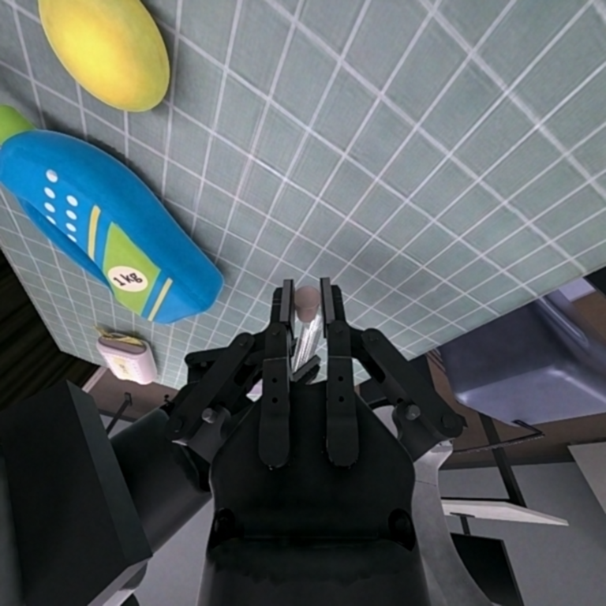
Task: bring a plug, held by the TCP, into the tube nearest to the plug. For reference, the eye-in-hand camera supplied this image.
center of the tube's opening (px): (313, 321)
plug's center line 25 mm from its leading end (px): (307, 298)
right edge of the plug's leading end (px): (315, 316)
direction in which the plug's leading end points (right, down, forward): [0.00, 0.51, 0.86]
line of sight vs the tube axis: 39 degrees
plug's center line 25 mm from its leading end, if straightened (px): (311, 293)
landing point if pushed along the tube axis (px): (305, 318)
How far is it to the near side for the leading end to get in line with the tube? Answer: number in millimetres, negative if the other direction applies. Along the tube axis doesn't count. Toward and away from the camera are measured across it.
1
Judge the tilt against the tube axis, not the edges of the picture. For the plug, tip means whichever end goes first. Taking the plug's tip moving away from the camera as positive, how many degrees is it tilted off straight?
13°
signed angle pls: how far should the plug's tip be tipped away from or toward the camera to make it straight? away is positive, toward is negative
-13°
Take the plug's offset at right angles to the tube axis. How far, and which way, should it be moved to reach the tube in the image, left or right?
7 mm right
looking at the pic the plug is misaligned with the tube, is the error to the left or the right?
to the left
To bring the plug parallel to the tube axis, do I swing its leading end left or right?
left
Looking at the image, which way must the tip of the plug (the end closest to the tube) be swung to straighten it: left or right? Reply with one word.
left
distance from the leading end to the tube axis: 7 mm
